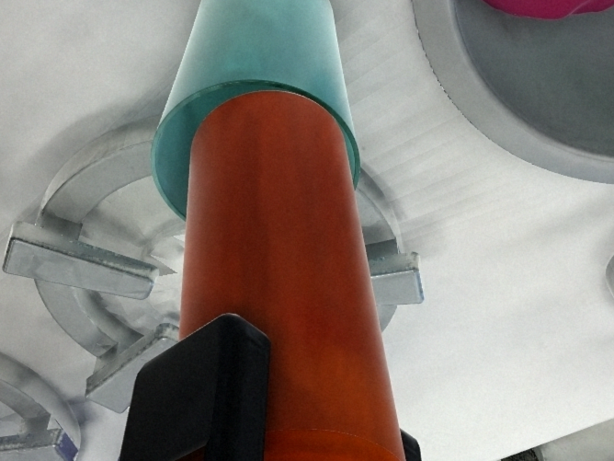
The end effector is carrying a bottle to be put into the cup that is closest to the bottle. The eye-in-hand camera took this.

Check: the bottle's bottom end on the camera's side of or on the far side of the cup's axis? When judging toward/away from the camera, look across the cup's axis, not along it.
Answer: camera's side

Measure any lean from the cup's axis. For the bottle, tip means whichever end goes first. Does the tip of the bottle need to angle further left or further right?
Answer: Further right

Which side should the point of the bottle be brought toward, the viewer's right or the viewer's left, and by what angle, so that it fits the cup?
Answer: The viewer's right, 4°

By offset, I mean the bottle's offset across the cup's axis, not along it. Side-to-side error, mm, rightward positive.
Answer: 2.6 mm

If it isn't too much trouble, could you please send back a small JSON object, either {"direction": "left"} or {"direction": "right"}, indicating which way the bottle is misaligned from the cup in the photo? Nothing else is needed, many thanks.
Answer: {"direction": "right"}

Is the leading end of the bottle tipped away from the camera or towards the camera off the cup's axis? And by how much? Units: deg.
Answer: 1 degree away

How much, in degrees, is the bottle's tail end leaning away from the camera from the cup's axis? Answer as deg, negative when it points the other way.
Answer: -1

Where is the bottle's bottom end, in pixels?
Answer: [268, 152]

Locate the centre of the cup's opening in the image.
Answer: [255, 169]

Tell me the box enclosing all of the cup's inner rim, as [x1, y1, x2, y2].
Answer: [155, 85, 355, 241]

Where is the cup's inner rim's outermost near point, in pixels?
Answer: [260, 85]

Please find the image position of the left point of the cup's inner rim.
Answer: [154, 162]

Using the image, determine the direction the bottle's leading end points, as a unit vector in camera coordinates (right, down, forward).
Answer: [-0.07, -0.64, 0.76]

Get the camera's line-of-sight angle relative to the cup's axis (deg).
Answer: 39

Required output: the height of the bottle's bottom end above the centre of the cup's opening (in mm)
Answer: 1.7

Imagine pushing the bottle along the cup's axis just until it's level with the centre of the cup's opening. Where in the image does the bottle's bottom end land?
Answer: [268, 148]

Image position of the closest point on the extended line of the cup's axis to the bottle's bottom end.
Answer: [255, 174]

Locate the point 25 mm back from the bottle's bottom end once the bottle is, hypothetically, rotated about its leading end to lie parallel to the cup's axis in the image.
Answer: [264, 230]
